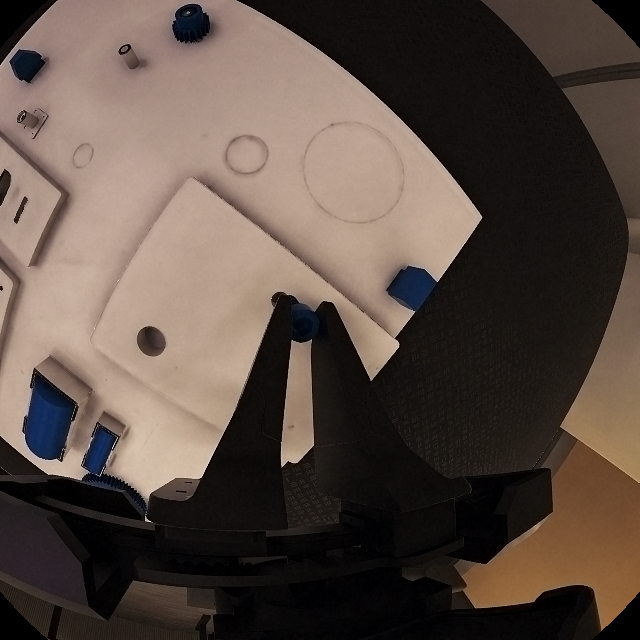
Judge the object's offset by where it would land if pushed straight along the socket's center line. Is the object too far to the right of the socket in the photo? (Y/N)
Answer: Y
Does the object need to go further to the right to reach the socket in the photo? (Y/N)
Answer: N
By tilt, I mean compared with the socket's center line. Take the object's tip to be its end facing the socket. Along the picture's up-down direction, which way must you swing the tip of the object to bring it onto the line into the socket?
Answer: Downward
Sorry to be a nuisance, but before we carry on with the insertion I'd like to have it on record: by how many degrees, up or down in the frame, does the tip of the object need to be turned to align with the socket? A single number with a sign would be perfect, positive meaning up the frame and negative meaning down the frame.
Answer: -5°
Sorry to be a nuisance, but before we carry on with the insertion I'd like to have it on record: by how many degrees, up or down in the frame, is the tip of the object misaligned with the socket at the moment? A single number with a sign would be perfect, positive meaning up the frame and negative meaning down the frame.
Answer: +5°
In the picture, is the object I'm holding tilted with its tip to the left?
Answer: Yes
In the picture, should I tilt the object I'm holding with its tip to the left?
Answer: No
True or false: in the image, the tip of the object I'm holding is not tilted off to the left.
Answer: False
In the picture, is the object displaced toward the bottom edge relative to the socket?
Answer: No
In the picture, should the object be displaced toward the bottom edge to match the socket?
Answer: Yes
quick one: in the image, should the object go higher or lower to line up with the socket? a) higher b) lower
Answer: b
